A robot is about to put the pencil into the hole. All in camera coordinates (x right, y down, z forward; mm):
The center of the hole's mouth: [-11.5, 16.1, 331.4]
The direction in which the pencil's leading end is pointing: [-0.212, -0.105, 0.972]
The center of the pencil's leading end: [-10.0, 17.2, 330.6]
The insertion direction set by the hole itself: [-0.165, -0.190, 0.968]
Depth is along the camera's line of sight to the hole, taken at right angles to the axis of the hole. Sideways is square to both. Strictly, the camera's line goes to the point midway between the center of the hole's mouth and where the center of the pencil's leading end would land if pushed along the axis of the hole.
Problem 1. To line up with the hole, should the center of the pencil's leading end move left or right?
left
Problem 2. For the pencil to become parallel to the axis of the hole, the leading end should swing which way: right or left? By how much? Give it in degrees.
right, 5 degrees
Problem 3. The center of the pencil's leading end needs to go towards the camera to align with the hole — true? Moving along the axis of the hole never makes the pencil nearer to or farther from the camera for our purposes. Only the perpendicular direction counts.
yes
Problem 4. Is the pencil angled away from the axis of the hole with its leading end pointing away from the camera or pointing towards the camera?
away
